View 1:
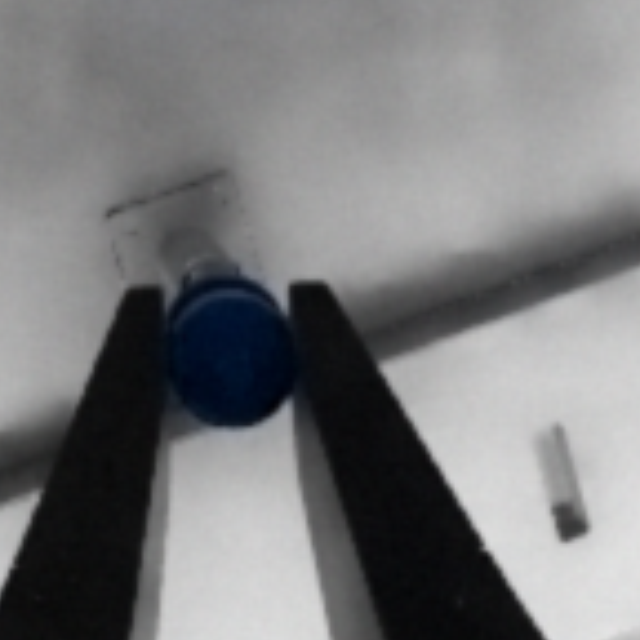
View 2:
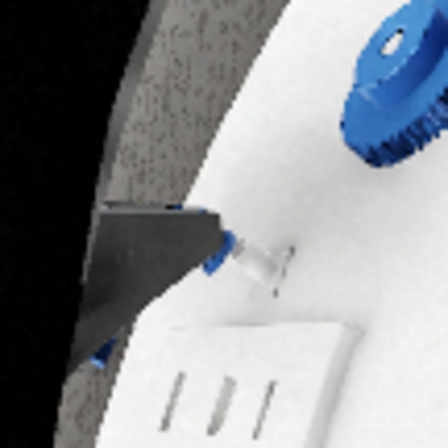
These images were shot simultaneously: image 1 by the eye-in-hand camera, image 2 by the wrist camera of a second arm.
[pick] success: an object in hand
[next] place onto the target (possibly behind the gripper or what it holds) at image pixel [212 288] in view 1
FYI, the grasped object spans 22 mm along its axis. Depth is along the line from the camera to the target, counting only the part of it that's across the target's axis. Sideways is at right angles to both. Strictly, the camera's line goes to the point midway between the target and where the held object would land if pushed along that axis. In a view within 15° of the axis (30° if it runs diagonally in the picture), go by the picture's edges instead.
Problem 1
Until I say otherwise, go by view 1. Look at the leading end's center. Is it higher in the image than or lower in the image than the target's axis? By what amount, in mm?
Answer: 5 mm lower
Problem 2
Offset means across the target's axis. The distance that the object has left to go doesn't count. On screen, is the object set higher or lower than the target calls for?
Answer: lower
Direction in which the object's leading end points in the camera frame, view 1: [-0.02, 0.06, 1.00]
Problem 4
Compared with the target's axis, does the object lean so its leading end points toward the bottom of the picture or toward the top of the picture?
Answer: Down
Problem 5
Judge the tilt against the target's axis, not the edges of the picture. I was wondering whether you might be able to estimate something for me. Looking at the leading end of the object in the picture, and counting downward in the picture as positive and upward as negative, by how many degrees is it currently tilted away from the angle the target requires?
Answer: +8°
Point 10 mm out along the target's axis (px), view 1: [231, 314]
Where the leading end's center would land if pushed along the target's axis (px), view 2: [230, 262]
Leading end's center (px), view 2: [221, 256]
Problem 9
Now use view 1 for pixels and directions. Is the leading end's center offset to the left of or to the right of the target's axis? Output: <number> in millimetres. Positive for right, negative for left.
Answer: 1
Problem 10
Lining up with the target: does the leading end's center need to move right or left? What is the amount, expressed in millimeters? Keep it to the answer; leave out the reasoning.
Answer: 1 mm left
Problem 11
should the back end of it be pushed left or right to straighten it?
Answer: right
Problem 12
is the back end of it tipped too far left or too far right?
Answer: left
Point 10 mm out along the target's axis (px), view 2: [215, 232]
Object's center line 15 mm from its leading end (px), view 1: [233, 363]
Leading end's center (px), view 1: [224, 336]
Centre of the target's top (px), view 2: [237, 248]
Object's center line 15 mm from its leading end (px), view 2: [190, 224]
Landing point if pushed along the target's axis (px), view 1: [216, 325]
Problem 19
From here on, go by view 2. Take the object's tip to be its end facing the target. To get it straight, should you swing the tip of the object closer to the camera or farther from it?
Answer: farther
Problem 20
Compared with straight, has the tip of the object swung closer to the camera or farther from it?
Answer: closer
